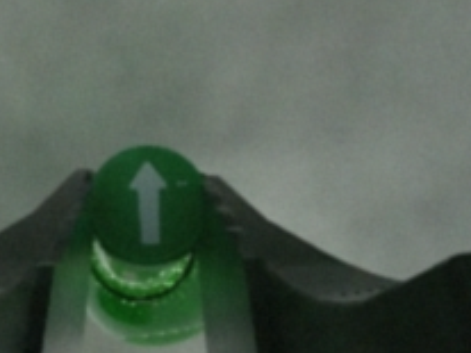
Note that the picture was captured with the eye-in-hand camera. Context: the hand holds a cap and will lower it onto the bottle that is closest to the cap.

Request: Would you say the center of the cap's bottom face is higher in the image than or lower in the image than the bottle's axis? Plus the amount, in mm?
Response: 6.8 mm higher
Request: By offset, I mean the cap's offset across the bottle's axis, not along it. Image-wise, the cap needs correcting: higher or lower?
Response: Lower
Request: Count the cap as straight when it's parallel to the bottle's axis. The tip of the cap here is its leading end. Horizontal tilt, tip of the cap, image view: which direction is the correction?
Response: Right
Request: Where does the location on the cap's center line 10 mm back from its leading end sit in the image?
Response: [148, 205]
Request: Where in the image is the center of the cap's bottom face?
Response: [147, 213]
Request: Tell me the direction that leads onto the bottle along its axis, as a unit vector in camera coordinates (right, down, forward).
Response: [0.07, 0.40, 0.92]
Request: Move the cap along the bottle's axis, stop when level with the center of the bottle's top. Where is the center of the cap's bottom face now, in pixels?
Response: [148, 215]
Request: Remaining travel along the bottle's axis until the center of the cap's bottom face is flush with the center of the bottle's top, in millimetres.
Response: Hard to tell from nearly end-on: roughly 0 to 15 mm. A side view would settle it.
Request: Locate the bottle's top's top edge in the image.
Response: [137, 193]
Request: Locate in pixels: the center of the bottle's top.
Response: [136, 240]
